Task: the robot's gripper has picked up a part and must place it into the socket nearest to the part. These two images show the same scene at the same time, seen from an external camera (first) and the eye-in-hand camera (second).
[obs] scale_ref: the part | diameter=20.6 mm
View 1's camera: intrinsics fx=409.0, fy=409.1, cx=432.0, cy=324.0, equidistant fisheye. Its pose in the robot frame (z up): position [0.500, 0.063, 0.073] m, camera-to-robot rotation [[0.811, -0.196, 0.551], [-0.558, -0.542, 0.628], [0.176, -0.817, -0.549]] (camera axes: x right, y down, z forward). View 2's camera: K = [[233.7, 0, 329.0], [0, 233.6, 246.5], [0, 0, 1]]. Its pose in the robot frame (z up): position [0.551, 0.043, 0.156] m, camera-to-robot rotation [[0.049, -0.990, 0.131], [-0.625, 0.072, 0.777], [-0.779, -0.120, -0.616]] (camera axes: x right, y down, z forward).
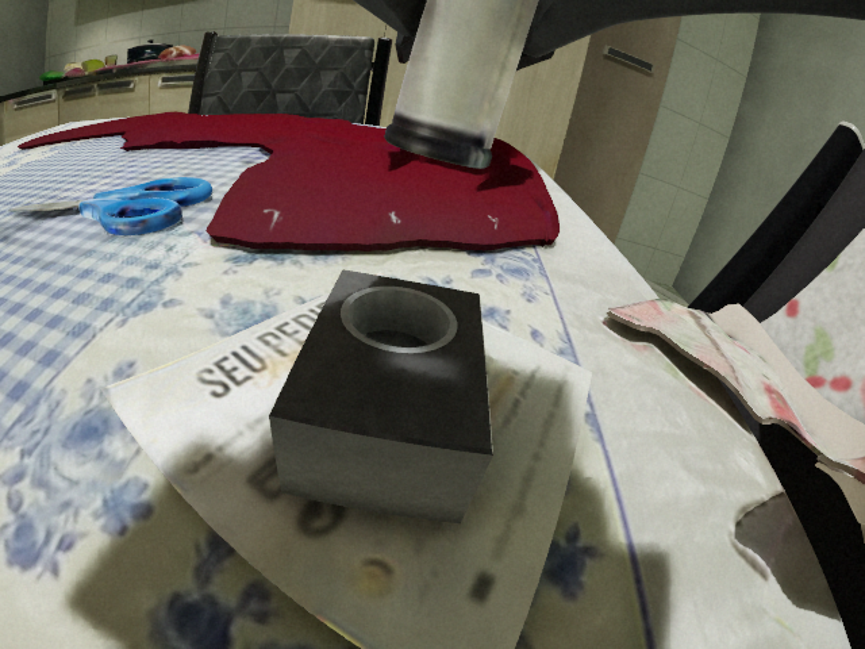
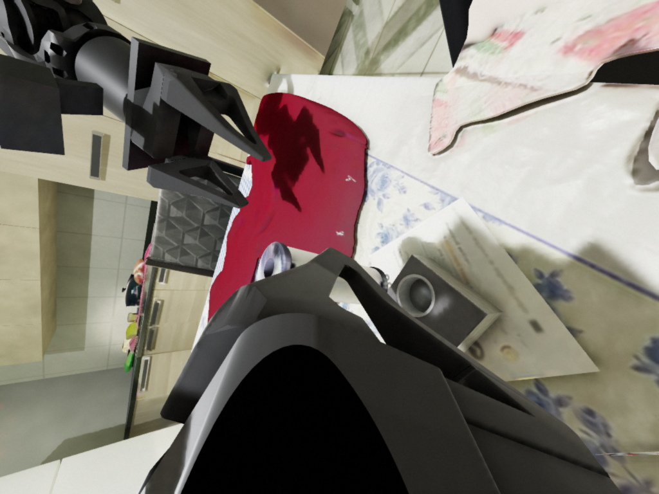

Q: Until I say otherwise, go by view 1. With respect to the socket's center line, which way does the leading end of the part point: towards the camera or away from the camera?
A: Towards
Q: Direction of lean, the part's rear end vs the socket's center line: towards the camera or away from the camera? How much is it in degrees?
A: 3° away
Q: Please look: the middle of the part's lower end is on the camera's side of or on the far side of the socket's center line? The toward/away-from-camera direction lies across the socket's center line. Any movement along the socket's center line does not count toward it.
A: Far side
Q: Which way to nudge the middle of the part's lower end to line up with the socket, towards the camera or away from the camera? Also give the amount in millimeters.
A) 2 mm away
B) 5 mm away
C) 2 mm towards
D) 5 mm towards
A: D
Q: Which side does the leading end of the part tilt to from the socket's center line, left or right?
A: Left
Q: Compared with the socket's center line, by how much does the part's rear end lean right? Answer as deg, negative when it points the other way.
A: +5
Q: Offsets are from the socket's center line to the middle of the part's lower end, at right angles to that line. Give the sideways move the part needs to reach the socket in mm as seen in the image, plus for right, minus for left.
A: -2 mm
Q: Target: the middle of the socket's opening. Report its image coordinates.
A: (399, 315)
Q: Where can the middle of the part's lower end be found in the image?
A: (436, 152)
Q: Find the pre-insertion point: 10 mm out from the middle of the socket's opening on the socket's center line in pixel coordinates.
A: (406, 274)
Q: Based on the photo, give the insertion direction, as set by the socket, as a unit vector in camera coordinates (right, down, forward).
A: [-0.18, 0.82, 0.55]
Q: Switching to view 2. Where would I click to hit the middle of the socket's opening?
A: (414, 295)
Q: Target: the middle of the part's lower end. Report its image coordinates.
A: (372, 286)
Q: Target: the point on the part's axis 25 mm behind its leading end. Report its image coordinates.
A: (337, 280)
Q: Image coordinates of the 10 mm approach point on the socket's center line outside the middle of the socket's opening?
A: (404, 295)
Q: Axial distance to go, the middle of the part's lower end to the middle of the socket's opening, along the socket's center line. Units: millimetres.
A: 34 mm
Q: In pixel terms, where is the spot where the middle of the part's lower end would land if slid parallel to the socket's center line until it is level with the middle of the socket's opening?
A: (409, 287)
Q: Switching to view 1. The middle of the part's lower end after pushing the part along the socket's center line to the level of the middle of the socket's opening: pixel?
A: (408, 304)
